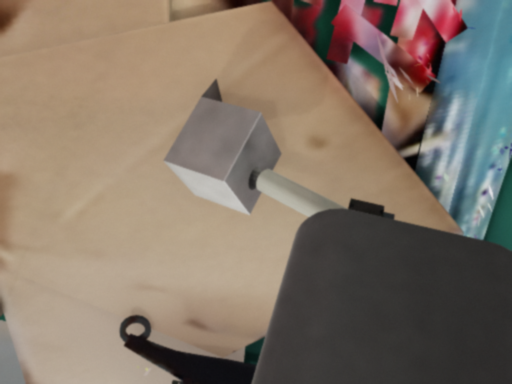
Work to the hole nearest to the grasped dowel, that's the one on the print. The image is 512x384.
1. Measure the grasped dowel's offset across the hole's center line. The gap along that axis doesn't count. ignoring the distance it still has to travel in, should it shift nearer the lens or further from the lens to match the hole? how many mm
further from the lens, 4.8 mm
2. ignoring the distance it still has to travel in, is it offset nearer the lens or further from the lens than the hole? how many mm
nearer the lens, 4.8 mm
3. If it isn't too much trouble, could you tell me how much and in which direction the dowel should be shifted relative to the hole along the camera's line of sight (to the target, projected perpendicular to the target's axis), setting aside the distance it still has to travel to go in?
4.8 mm away from the camera
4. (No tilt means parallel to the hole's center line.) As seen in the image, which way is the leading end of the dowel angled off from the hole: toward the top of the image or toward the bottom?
top
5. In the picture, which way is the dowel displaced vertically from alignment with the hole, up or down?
Up
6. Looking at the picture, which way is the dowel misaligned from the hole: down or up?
Up
